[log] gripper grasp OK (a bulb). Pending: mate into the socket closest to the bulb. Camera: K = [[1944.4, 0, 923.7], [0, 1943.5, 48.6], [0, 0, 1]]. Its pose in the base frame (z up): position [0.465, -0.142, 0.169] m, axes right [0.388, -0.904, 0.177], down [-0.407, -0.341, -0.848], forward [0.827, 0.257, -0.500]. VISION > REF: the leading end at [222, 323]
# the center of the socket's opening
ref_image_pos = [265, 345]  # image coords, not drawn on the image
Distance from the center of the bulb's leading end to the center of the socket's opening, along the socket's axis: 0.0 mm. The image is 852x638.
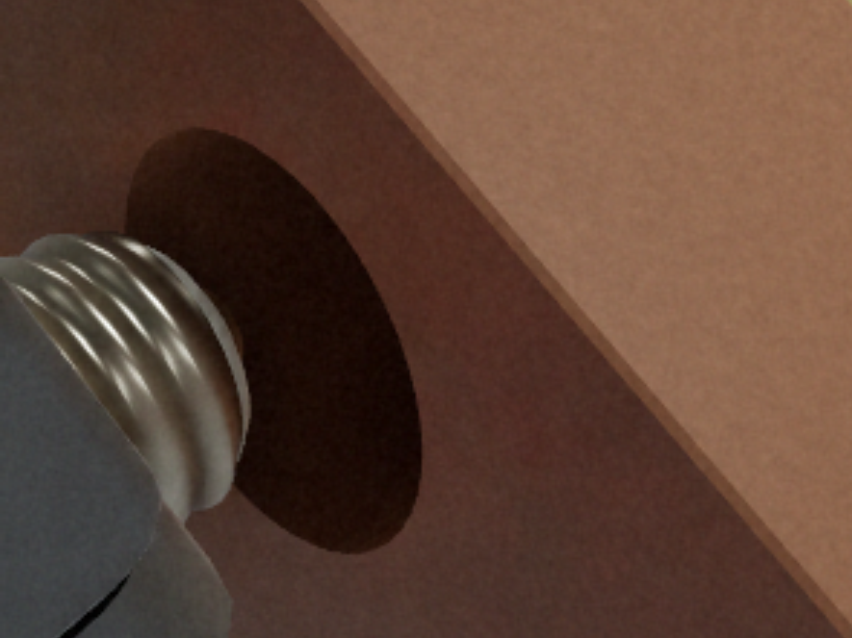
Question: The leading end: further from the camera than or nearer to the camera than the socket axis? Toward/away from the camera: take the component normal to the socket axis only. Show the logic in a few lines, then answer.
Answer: Leading end at [222, 323], socket at [265, 345]
Gap along the axis ≈ 0.0 mm
Pushed straight in, it lands at [222, 323]
Its miss has a component of 28.0 px further from the camera
Scale that way ≈ 6.1 px/mm
Offset = 28.0 / 6.1 = 4.6 mm
Answer: further
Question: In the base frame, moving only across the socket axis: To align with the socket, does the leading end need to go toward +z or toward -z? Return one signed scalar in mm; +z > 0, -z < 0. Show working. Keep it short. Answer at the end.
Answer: Move toward the bottom of the picture ≈ 3.1 mm, along [-0.17, -0.70, -0.69]
Move further from the camera ≈ -4.6 mm, along [0.16, 0.67, -0.72]
z: 3.1 × -0.69 + -4.6 × -0.72 = 1.2 mm
Answer: 1.2
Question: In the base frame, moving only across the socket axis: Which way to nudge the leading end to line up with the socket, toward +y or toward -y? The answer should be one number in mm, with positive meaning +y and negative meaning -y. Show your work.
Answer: Move toward the bottom of the picture ≈ 3.1 mm, along [-0.17, -0.70, -0.69]
Move further from the camera ≈ -4.6 mm, along [0.16, 0.67, -0.72]
y: 3.1 × -0.7 + -4.6 × 0.67 = -5.3 mm
Answer: -5.3
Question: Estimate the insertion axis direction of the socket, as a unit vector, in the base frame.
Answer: [0.97, -0.23, 0.00]
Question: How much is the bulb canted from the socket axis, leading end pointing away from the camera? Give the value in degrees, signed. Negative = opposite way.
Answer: -2
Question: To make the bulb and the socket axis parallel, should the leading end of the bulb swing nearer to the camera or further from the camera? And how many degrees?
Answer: further, 2 degrees
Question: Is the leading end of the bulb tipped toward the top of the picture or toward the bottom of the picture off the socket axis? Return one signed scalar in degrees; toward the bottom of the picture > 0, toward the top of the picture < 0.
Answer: -2
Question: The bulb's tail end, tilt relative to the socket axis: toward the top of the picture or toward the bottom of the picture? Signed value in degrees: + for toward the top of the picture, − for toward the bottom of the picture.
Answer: -2
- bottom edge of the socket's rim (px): [371, 551]
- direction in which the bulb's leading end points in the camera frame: [0.60, -0.36, 0.72]
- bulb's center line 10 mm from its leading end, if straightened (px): [111, 377]
